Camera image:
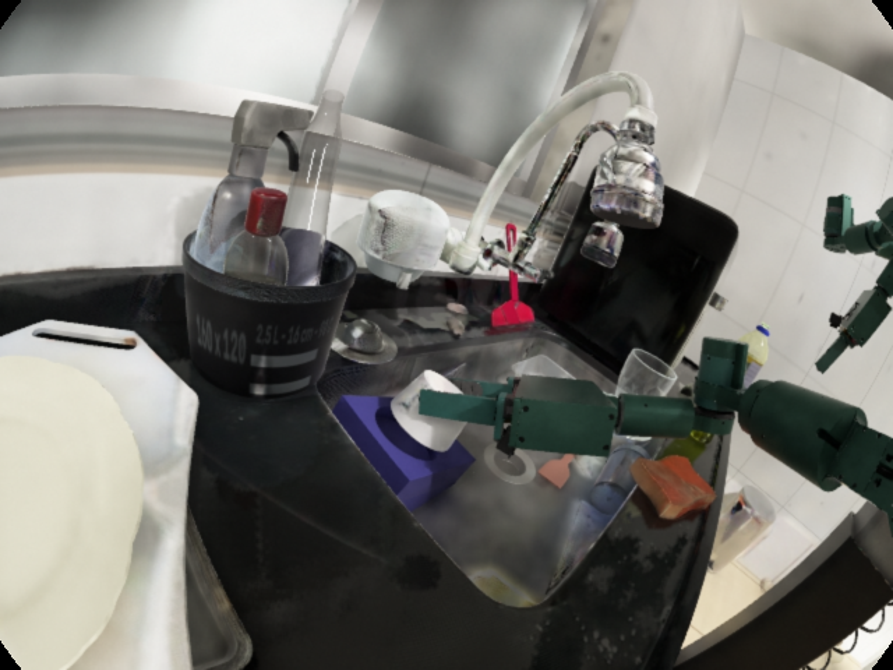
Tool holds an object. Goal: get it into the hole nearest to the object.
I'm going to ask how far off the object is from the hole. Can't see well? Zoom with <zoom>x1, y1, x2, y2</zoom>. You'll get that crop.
<zoom>340, 400, 480, 540</zoom>
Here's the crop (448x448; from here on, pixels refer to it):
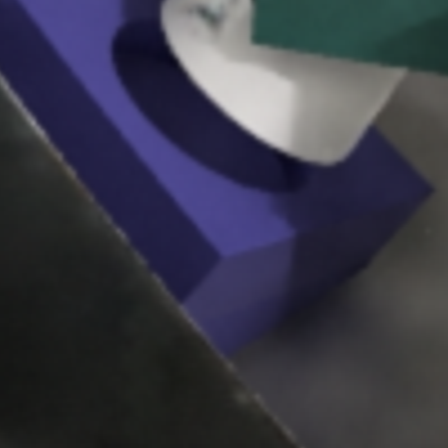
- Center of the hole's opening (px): (216, 102)
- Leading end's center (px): (257, 76)
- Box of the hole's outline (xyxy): [110, 18, 317, 193]
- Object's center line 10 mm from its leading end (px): (275, 55)
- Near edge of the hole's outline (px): (178, 148)
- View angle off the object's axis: 68°
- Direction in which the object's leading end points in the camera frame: [-0.63, 0.76, 0.16]
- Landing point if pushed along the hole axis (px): (230, 109)
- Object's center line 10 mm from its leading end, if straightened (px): (273, 55)
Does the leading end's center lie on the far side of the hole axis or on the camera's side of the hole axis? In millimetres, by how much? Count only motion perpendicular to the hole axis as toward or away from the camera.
Can't tell exactly from this view: probably between 10 mm to the camera's side and 5 mm to the far side. I'd look again from closer, or from another side.
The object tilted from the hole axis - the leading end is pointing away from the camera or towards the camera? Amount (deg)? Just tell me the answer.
Towards, 2°
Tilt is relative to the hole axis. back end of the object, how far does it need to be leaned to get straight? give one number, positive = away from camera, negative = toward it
-2°
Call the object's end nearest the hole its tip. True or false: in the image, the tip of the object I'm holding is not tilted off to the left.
False
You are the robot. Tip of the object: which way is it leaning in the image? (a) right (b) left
b
